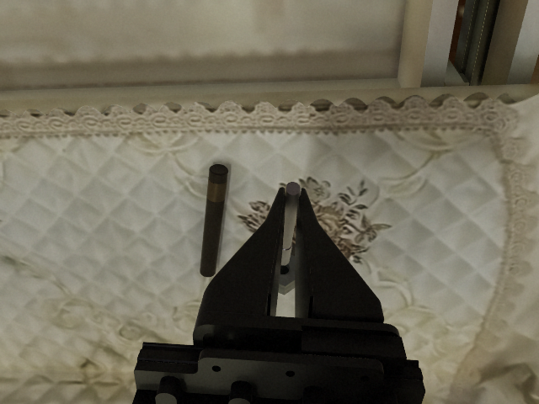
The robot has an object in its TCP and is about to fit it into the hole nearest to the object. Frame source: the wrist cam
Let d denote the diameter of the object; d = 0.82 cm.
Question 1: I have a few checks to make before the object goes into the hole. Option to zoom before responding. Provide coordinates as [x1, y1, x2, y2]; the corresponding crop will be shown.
[240, 220, 340, 320]
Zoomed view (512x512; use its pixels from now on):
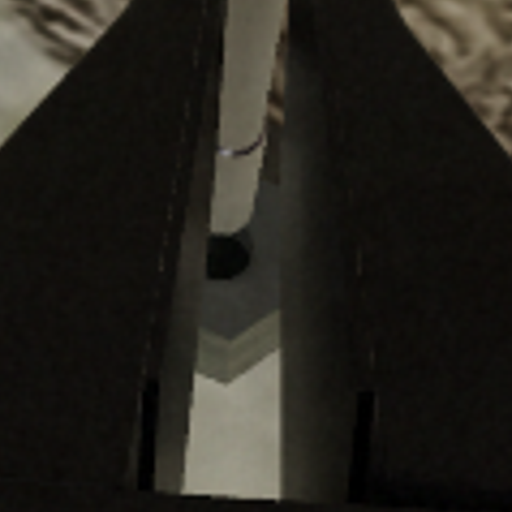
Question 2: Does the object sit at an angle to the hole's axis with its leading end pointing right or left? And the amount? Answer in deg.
1 degree left
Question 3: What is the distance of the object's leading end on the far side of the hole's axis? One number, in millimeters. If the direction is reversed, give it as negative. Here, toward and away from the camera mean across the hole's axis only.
0.4
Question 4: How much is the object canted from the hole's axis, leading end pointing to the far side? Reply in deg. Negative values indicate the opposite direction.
5
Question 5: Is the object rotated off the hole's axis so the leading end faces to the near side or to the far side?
far side
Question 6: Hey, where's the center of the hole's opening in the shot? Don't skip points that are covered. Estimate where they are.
(219, 247)
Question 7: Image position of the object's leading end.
(223, 205)
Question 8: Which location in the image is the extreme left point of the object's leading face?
(194, 203)
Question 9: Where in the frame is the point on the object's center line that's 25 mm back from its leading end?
(228, 167)
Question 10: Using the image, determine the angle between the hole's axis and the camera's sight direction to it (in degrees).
15
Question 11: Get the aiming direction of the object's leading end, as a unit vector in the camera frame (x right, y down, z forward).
[0.00, 0.32, 0.95]
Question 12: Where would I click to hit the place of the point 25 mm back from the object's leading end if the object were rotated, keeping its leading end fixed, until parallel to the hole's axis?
(226, 152)
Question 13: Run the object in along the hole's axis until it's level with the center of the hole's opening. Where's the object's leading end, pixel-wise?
(221, 245)
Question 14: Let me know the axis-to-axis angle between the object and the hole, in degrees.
5
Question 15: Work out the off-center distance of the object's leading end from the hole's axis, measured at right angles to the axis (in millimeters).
0.4
